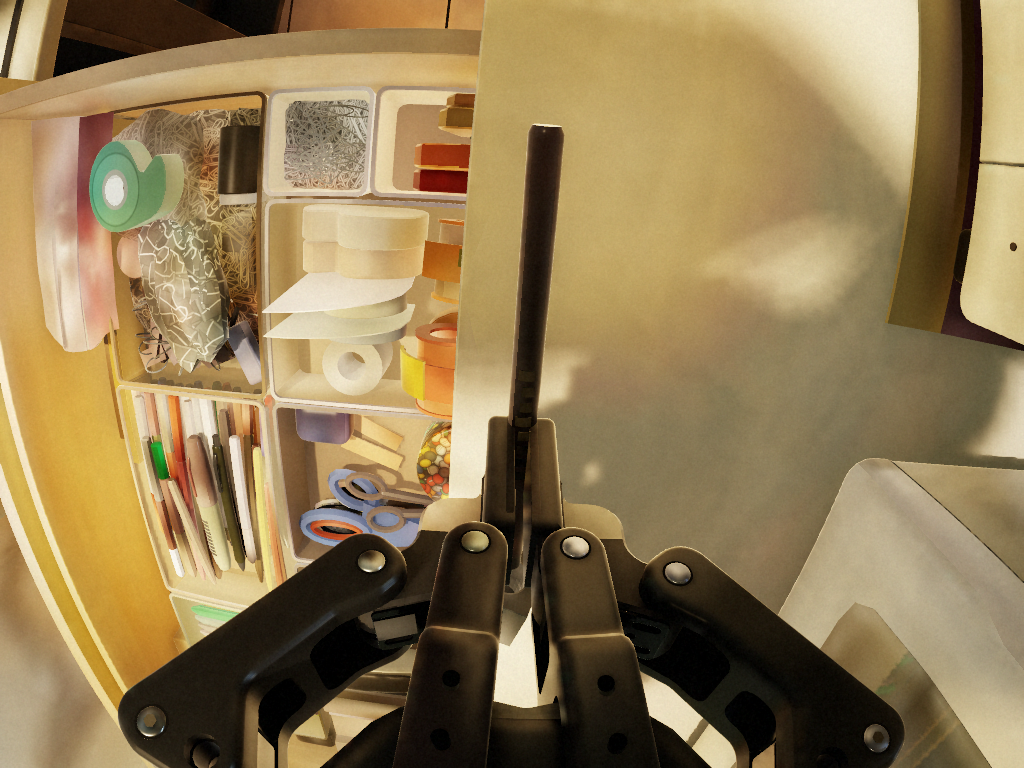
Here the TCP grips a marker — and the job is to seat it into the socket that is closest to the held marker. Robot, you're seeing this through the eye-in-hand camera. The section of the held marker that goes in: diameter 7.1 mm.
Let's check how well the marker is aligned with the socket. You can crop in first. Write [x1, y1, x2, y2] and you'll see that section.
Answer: [460, 510, 560, 610]
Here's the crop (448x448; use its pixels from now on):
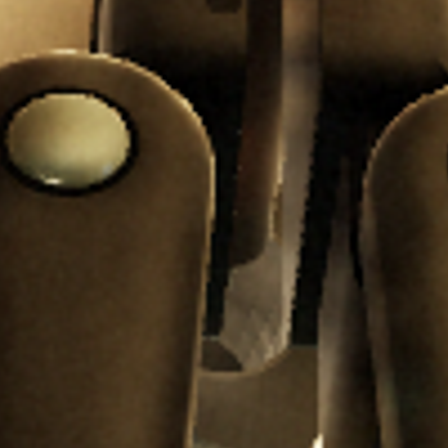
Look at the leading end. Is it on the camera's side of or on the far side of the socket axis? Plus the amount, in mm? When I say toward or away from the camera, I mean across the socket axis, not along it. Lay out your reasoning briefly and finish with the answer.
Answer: Leading end at (218, 287), socket at (219, 294)
Gap along the axis ≈ 1.7 mm
Pushed straight in, it lands at (215, 297)
Its miss has a component of 4.3 px towards the camera
Scale that way ≈ 12.55 px/mm
Offset = 4.3 / 12.55 = 0.3 mm
So: Camera's side, 0.3 mm
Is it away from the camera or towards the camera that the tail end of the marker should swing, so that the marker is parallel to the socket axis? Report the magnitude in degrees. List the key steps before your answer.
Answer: Leading end at (218, 287)
10 mm back along its center line: (226, 199)
If it were straight, that would be at (242, 230)
The difference has a component of 25.7 px away from the camera
At about 13.1 px/mm, that's 25.7 / 13.1 = 2.0 mm
Its tail end leans asin(2.0 / 10) = 12° that way, so its leading end points towards the camera
So: Towards, 12°
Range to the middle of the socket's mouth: 17.3 cm
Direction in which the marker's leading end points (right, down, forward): [-0.06, 0.85, 0.53]
